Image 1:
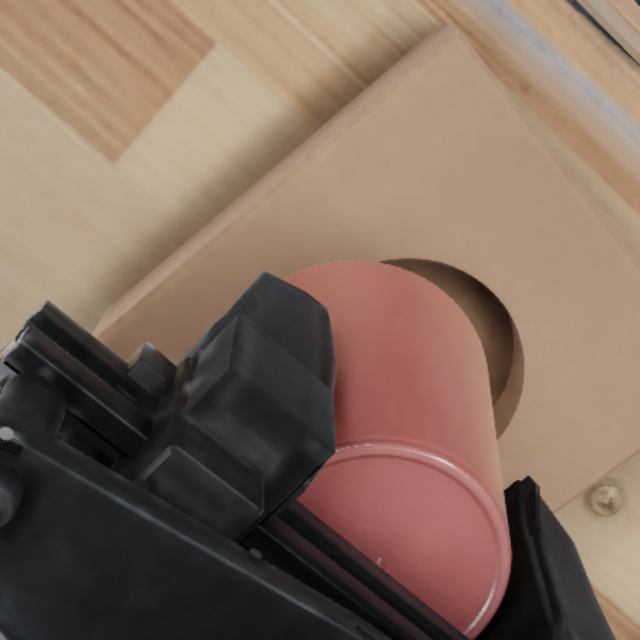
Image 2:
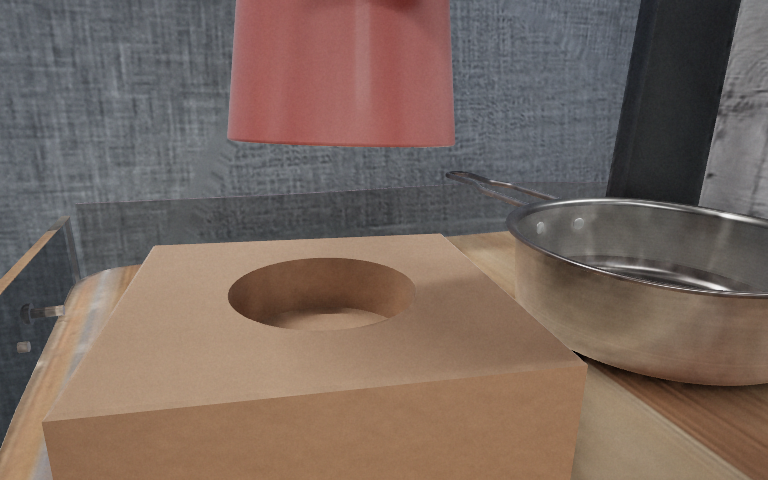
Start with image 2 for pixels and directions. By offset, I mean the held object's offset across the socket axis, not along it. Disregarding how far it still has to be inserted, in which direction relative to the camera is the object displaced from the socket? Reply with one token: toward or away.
toward

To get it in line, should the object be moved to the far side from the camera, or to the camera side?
To the far side from the camera, 13 mm.

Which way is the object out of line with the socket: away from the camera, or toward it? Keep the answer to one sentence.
It is out of line toward the camera.

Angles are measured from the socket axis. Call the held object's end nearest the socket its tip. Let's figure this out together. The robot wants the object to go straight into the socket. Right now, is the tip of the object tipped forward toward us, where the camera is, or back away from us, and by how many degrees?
Forward toward us, 5 degrees.

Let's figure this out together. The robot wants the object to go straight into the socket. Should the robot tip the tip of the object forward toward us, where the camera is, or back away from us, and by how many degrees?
Back away from us, 5 degrees.

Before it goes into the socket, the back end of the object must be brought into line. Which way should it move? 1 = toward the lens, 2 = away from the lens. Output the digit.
1

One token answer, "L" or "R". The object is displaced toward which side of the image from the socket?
R

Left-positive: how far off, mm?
-4 mm

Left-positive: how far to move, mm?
4 mm
